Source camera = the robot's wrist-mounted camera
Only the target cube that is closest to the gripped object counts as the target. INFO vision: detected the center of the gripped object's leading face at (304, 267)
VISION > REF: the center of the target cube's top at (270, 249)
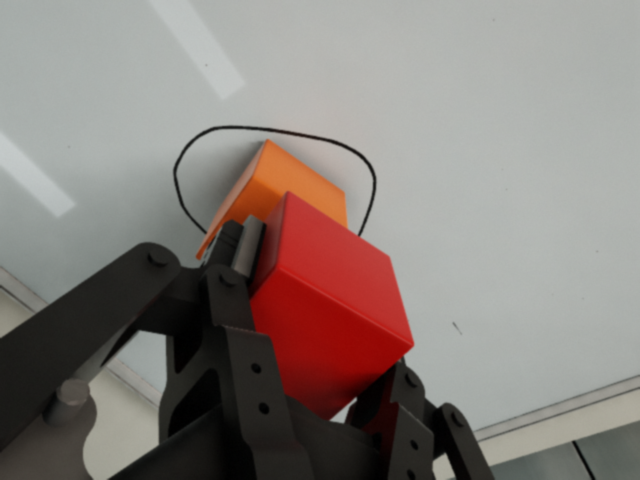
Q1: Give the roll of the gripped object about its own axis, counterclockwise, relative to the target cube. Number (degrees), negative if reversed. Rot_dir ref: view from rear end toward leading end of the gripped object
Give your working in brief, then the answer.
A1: Across its leading end, its midline runs from (251, 236) to (352, 296)
Matched to the target cube, that would run from (251, 236) to (352, 296)
So it's rolled about 0°
=> 0

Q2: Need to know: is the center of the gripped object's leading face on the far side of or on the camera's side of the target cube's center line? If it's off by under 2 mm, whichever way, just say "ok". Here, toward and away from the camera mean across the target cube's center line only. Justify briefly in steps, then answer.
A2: Leading end at (304, 267), target cube at (270, 249)
Gap along the axis ≈ 15.7 mm
Pushed straight on, it lands at (306, 246)
Its miss has a component of 7.9 px towards the camera
Scale that way ≈ 1.91 px/mm
Offset = 7.9 / 1.91 = 4.1 mm
=> Camera's side

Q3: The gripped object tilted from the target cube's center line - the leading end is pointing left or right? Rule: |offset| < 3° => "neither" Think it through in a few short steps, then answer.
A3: Leading end at (304, 267)
50 mm back along its center line: (300, 359)
If it were straight, that would be at (296, 362)
The difference has a component of 3.4 px right
At about 3.28 px/mm, that's 3.4 / 3.28 = 1.0 mm
Its rear end leans asin(1.0 / 50) = 1° that way, so its leading end points left
=> neither

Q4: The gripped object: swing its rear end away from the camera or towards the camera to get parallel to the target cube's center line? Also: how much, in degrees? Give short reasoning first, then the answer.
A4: If it were straight, the gripped object would be seen about 35° from end-on
It's seen about 34° from end-on
Its rear end leans 35 - 34 = 1° towards the camera, so its leading end points away from the camera
=> Away, 1°
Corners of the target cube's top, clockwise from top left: (252, 176), (350, 240), (286, 310), (194, 258)
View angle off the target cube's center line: 34°
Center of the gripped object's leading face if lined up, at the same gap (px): (266, 270)
